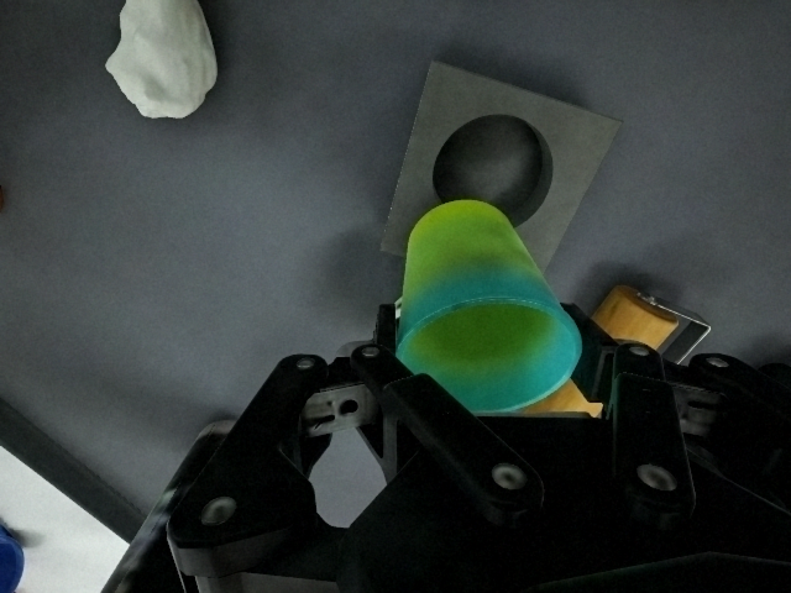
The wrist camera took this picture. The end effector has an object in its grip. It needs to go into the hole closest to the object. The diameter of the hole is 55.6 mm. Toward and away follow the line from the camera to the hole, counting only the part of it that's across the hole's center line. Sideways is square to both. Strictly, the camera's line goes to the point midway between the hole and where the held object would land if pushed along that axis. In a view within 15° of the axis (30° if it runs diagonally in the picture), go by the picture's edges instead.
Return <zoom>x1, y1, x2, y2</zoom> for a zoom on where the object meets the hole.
<zoom>260, 10, 690, 440</zoom>
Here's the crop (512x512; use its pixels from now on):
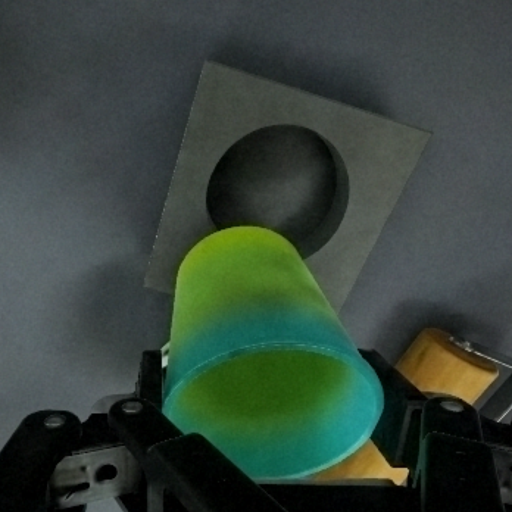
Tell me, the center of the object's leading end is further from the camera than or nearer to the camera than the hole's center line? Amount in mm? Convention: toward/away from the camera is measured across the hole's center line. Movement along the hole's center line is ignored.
further, 23 mm
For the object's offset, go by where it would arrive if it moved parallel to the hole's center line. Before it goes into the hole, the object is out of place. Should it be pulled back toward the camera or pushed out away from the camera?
Pulled back
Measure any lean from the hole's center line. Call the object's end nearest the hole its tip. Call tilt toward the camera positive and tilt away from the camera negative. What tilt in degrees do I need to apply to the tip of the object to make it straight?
-13°
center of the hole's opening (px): (276, 201)
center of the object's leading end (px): (238, 279)
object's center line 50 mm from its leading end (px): (256, 364)
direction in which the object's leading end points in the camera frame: [0.00, -0.67, 0.74]
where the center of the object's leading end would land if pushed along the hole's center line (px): (237, 273)
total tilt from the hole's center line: 13 degrees
